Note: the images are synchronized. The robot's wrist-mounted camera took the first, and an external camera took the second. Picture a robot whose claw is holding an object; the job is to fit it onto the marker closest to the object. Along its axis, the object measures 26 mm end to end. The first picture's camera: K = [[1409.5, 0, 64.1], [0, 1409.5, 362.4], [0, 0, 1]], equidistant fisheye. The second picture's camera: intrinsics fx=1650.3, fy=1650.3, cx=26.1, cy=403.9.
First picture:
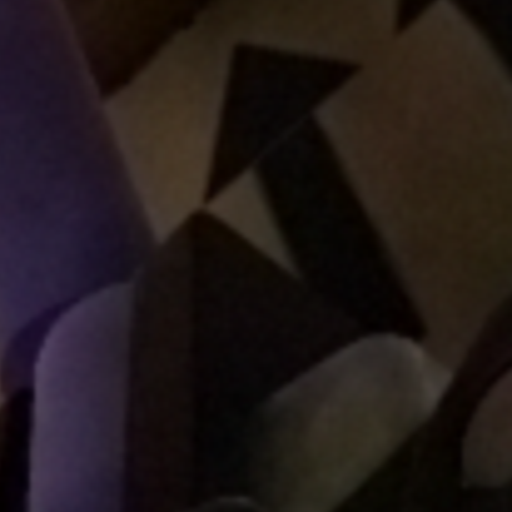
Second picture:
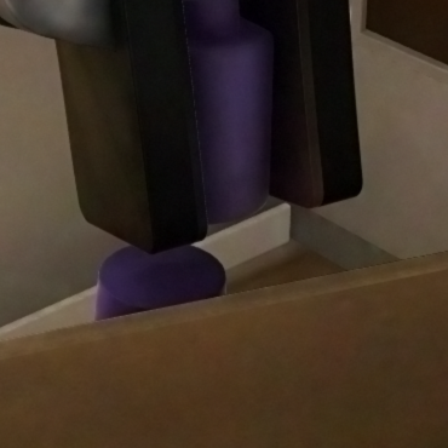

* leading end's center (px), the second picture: (204, 200)
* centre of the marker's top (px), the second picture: (162, 273)
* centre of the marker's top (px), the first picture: (94, 370)

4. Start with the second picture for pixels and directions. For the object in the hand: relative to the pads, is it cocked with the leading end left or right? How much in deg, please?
0 degrees

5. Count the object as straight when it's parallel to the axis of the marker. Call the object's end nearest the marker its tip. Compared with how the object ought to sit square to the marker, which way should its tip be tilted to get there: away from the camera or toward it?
Away from the camera
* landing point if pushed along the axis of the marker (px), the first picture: (124, 303)
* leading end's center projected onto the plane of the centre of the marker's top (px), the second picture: (201, 252)
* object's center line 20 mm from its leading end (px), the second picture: (198, 40)
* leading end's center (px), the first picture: (144, 366)

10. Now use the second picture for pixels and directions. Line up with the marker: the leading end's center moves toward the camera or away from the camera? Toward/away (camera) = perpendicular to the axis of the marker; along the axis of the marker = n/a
toward

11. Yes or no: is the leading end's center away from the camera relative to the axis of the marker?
yes

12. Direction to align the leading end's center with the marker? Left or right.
left

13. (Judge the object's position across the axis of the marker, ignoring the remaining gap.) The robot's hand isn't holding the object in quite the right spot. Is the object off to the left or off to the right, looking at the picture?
It's off to the right.

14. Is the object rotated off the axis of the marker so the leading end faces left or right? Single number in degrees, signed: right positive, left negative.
5
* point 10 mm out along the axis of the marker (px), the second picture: (164, 202)

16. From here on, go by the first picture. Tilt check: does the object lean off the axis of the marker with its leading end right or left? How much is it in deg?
right, 6 degrees

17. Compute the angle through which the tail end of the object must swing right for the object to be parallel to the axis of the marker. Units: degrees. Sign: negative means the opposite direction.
6

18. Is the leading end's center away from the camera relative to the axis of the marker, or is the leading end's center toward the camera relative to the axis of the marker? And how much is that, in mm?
toward, 6 mm

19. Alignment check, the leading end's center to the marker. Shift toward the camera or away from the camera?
away
